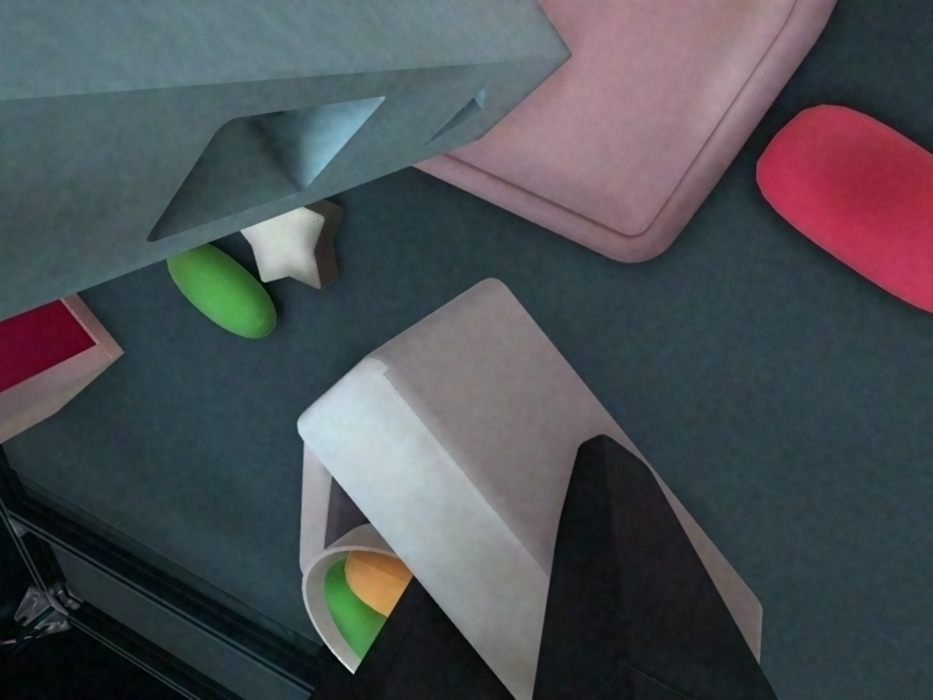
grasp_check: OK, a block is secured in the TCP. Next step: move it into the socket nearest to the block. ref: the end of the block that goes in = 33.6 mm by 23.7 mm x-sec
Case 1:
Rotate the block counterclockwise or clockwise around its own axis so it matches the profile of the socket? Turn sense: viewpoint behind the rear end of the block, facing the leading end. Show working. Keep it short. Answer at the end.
Across its leading end, its midline runs from (358, 374) to (440, 301)
Matched to the socket, that would run from (356, 376) to (442, 300)
So it's rolled about 3° counterclockwise
Final answer: Clockwise
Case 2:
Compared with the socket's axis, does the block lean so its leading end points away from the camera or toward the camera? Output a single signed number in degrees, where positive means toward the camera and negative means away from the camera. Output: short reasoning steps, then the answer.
Leading end at (396, 341)
30 mm back along its center line: (520, 495)
If it were straight, that would be at (513, 490)
The difference has a component of 9.8 px toward the camera
At about 2.6 px/mm, that's 9.8 / 2.6 = 3.8 mm
Its rear end leans asin(3.8 / 30) = 7° that way, so its leading end points away from the camera
Final answer: -7
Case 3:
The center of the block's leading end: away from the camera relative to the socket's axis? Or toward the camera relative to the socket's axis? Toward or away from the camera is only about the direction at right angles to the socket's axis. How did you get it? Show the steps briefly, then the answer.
Leading end at (396, 341), socket at (275, 164)
Gap along the axis ≈ 30.3 mm
Pushed straight in, it lands at (264, 173)
Its miss has a component of 1.6 px away from the camera
Scale that way ≈ 2.25 px/mm
Offset = 1.6 / 2.25 = 0.7 mm
Final answer: Away
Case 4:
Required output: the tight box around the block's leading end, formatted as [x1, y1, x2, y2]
[283, 267, 492, 427]
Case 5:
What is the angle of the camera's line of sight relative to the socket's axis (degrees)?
73
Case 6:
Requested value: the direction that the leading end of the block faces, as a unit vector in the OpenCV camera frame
[-0.62, -0.78, -0.02]
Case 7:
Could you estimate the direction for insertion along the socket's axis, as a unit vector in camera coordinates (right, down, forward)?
[-0.60, -0.79, -0.15]
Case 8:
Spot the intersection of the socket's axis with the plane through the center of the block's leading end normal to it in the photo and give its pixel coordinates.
(406, 333)
